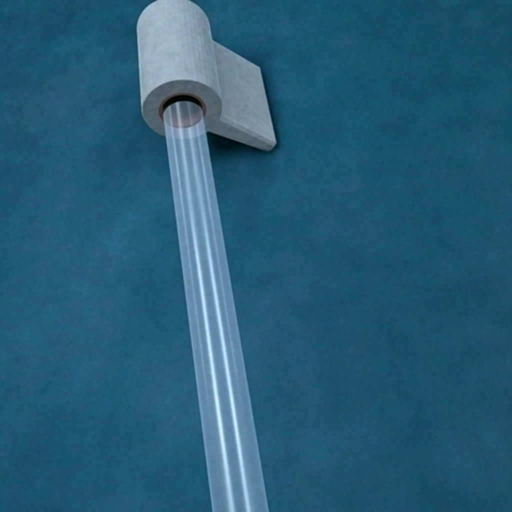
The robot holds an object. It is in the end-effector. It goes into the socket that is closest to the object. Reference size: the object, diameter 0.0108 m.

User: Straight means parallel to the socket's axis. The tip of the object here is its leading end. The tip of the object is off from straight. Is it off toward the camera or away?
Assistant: toward
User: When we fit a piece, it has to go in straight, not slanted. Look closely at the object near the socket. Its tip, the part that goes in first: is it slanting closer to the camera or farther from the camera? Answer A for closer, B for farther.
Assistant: A
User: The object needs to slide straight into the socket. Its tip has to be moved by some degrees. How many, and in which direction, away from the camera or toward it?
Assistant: 4 degrees, away from the camera.
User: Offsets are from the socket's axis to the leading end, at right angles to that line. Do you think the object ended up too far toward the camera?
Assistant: No
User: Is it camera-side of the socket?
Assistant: No.
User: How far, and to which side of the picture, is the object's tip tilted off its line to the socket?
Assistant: 2° to the left
